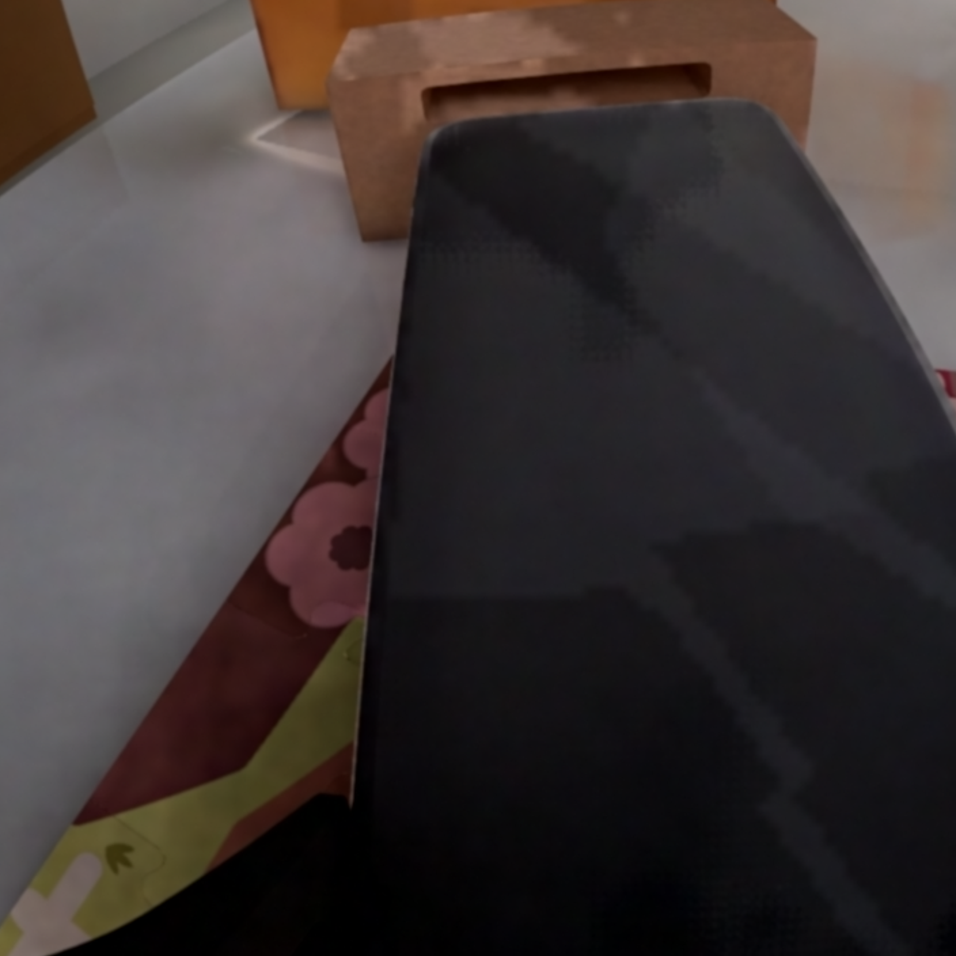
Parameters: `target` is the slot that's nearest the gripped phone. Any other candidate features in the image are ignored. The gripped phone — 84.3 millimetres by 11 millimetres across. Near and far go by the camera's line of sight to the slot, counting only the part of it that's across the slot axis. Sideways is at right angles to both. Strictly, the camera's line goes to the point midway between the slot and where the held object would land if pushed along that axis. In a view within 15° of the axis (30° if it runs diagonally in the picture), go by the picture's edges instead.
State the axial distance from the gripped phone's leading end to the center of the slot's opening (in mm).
33.3
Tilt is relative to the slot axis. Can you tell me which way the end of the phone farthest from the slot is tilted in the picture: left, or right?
Left
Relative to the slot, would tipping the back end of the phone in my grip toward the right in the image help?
Yes
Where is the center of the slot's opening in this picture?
(569, 91)
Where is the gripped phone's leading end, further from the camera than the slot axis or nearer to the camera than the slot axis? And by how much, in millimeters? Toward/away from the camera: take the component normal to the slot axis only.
4.9 mm nearer
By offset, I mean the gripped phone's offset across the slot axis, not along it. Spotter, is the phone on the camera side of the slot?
Yes
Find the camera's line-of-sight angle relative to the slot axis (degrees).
24
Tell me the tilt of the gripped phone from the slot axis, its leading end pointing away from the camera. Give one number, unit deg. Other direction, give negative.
-3
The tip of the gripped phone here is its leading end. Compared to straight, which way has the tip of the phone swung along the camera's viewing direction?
Toward the camera
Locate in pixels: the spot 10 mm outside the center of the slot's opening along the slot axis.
(573, 105)
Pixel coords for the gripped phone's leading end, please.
(599, 122)
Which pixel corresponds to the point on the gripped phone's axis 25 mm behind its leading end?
(615, 180)
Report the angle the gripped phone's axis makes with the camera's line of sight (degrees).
31
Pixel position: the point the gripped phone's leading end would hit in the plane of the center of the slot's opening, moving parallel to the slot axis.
(580, 71)
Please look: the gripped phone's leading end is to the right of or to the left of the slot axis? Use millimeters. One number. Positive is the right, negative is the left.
4.9
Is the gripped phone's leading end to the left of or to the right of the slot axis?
right
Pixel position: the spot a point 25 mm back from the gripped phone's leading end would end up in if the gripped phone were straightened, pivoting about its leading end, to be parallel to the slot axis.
(617, 174)
